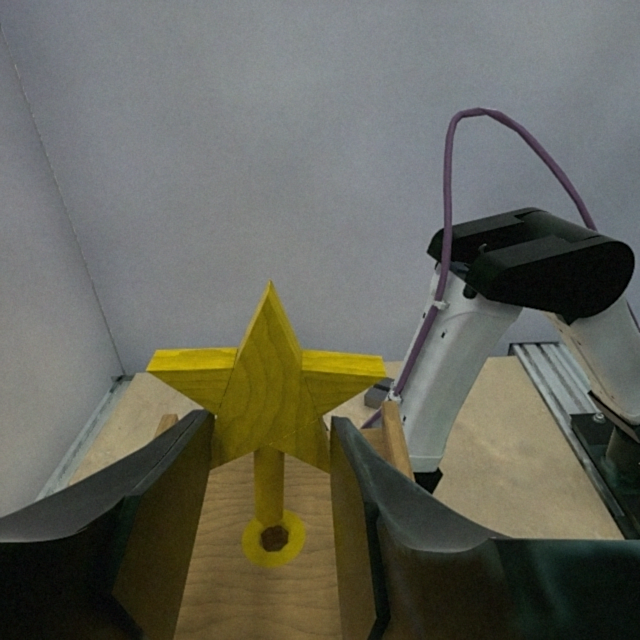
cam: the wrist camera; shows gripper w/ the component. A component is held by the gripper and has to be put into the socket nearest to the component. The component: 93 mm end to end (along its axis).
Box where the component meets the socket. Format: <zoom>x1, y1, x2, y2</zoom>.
<zoom>200, 440, 360, 600</zoom>
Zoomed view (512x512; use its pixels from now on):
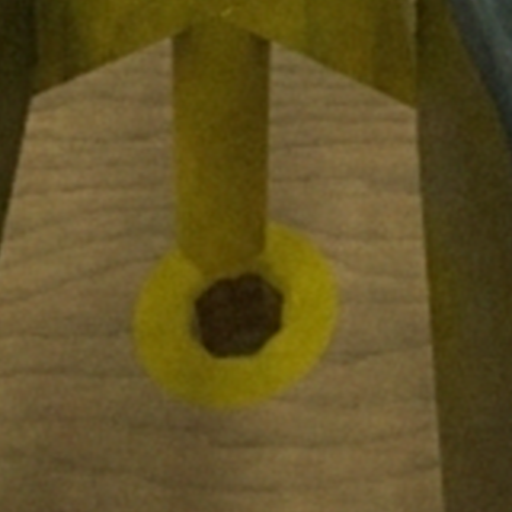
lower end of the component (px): (222, 249)
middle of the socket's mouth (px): (236, 309)
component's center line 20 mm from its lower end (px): (222, 125)
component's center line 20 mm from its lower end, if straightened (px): (198, 130)
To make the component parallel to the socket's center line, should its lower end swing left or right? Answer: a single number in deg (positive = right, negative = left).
+7.3
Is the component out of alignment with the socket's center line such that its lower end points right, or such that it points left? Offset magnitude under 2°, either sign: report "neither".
left
